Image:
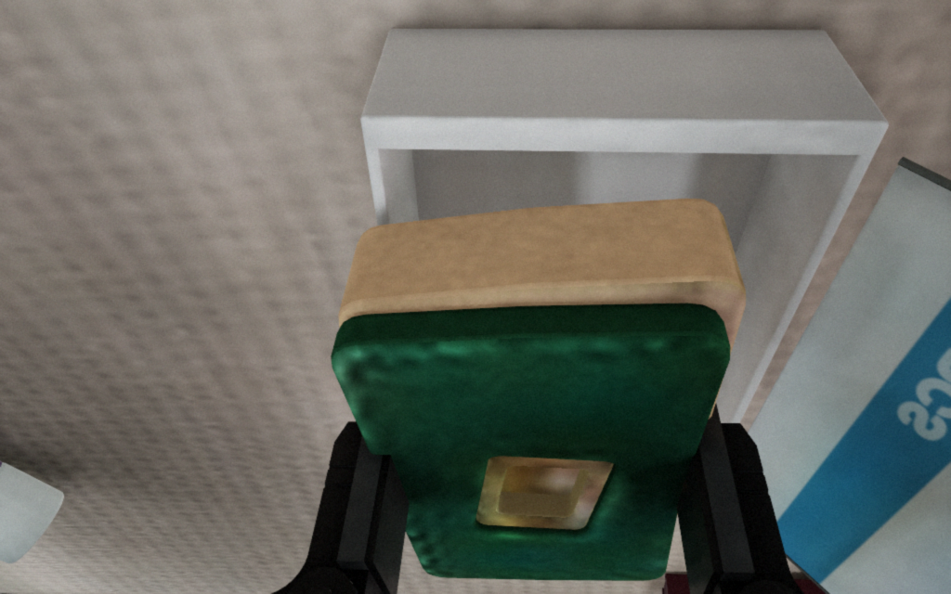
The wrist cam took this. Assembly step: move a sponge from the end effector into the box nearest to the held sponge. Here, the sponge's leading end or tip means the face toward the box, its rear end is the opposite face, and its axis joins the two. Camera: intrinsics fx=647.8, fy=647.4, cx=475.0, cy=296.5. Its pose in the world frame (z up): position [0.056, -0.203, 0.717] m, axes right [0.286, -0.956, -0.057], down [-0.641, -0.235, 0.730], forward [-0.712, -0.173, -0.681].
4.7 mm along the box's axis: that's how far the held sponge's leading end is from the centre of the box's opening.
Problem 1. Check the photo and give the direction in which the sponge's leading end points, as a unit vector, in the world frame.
[0.02, 0.00, -1.00]

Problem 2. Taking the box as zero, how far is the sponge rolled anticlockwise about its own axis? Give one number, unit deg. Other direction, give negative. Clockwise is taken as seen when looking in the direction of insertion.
5

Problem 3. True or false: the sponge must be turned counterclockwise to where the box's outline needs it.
False

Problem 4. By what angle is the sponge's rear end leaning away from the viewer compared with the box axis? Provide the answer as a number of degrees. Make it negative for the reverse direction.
1

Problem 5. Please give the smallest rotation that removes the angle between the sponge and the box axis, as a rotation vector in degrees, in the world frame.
[0, 1, 0]

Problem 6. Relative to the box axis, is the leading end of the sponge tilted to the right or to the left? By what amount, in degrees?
0 degrees

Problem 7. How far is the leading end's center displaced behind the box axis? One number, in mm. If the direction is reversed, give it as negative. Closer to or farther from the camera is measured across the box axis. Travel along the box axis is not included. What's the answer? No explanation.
0.7

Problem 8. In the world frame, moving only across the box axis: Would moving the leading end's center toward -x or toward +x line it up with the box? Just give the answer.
+x

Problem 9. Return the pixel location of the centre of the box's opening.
(580, 363)

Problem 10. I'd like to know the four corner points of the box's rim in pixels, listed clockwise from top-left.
(379, 148), (865, 161), (696, 487), (424, 474)

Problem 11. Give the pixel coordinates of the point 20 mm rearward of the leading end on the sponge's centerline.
(535, 455)

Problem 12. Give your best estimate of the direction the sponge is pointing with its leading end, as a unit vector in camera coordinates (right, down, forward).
[0.06, -0.74, 0.67]

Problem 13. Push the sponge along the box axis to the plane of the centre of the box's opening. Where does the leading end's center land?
(535, 366)

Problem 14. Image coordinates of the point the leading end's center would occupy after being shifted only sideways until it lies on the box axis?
(581, 379)

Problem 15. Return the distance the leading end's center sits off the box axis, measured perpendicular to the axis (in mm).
11.2
